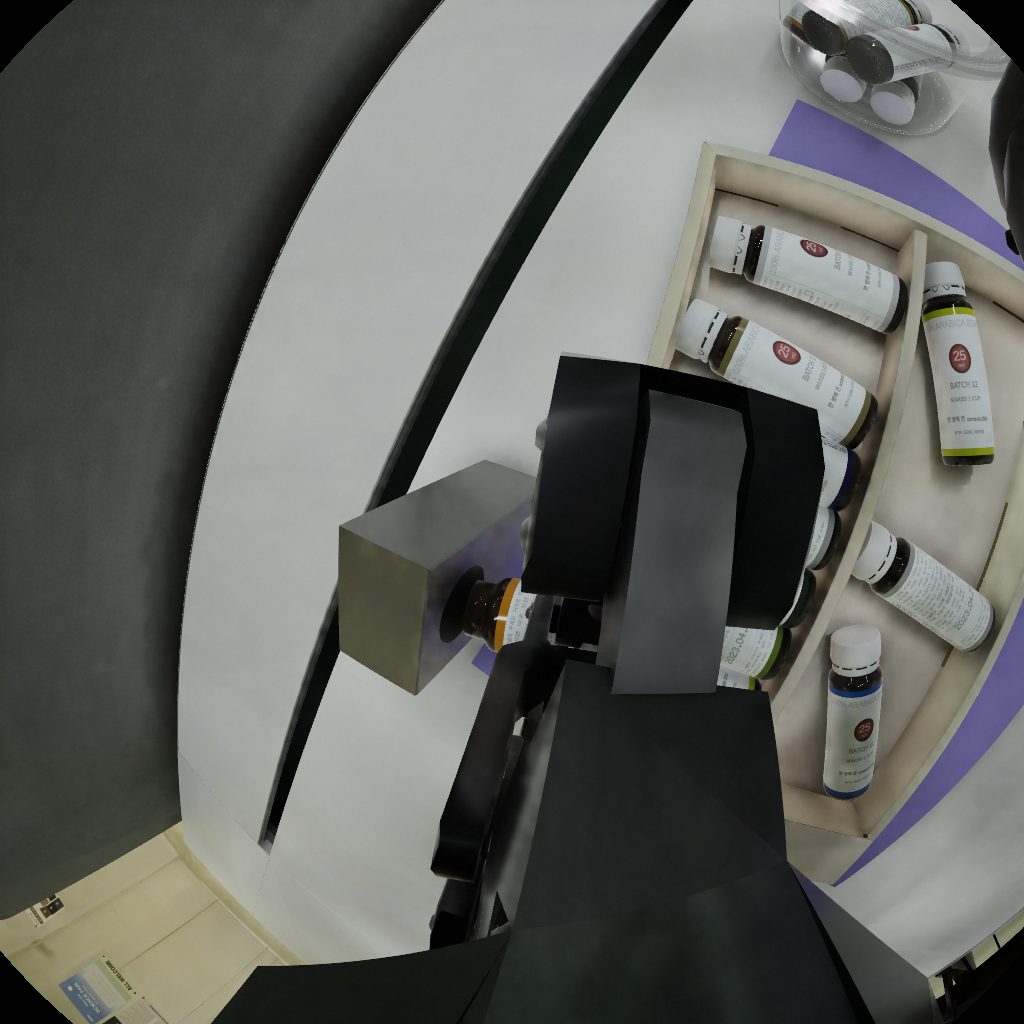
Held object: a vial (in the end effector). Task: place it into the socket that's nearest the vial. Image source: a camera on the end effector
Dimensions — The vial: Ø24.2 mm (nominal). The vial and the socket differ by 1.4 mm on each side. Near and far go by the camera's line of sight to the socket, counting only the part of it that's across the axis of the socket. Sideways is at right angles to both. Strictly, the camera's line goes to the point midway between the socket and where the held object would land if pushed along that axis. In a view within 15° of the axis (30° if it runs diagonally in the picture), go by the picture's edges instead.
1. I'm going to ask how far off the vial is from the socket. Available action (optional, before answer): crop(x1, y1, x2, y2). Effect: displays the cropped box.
crop(420, 510, 580, 670)
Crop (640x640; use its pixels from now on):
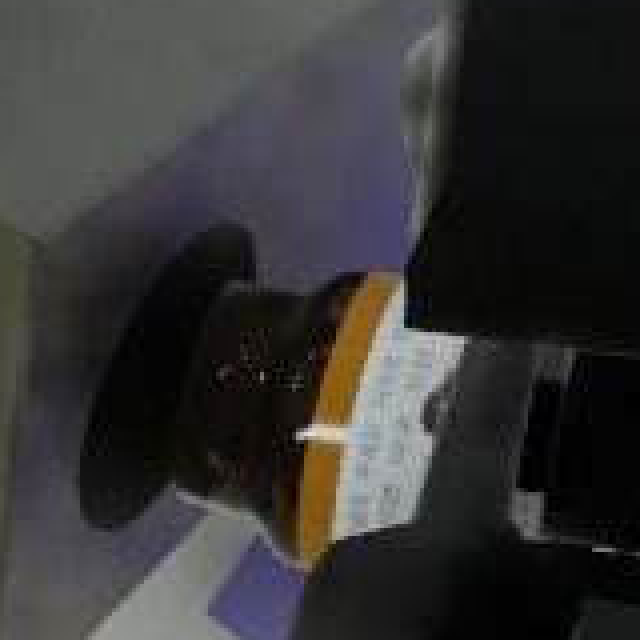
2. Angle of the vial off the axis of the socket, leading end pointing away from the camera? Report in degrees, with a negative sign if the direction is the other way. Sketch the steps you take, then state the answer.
If it were straight, the vial would be seen about 72° from end-on
It's seen about 75° from end-on
Its back end leans 75 - 72 = 3° away from the camera, so its leading end points toward the camera
Answer: -3
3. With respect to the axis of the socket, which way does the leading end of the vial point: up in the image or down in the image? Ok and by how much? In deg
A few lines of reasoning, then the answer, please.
Leading end at (213, 391)
10 mm back along its center line: (334, 419)
If it were straight, that would be at (324, 442)
The difference has a component of 24.5 px up in the image
At about 12.71 px/mm, that's 24.5 / 12.71 = 1.9 mm
Its back end leans asin(1.9 / 10) = 11° that way, so its leading end points down in the image
Answer: down, 11°
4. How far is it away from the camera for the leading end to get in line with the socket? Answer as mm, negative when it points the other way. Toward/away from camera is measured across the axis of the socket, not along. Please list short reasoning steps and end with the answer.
Leading end at (213, 391), socket at (171, 378)
Gap along the axis ≈ 2.8 mm
Pushed straight in, it lands at (183, 377)
Its miss has a component of 10.6 px away from the camera
Scale that way ≈ 4.2 px/mm
Offset = 10.6 / 4.2 = 2.5 mm
Answer: -2.5
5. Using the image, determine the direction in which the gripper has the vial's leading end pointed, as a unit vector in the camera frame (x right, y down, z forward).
[-0.96, -0.17, 0.22]
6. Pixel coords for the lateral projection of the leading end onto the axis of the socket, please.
(202, 392)
